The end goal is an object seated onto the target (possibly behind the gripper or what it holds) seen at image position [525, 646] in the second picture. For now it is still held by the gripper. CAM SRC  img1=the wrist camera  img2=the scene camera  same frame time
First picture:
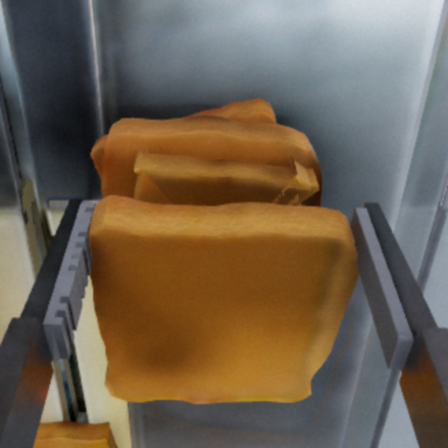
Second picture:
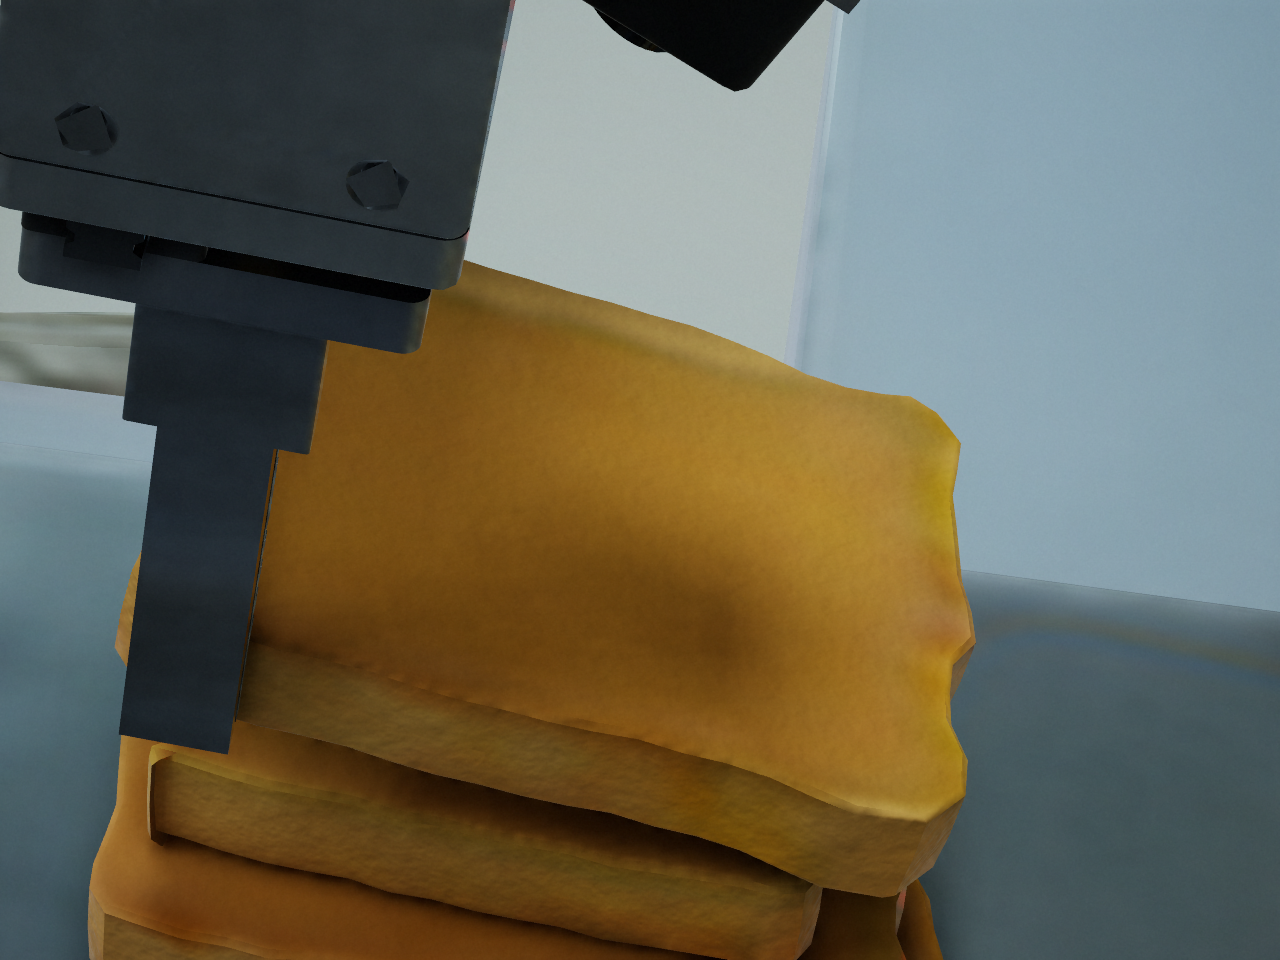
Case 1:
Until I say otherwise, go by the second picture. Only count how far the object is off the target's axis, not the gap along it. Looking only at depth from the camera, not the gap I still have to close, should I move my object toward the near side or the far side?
Toward the far side.
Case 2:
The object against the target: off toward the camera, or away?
toward the camera
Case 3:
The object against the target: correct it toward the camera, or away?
away
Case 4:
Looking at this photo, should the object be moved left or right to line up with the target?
It should be moved left.
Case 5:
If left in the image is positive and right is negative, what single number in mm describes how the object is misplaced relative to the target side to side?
-4 mm
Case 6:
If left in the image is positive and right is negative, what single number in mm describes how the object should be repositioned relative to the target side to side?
+4 mm
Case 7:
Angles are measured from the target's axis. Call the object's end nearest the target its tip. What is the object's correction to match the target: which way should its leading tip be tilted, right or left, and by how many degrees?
Right, 9 degrees
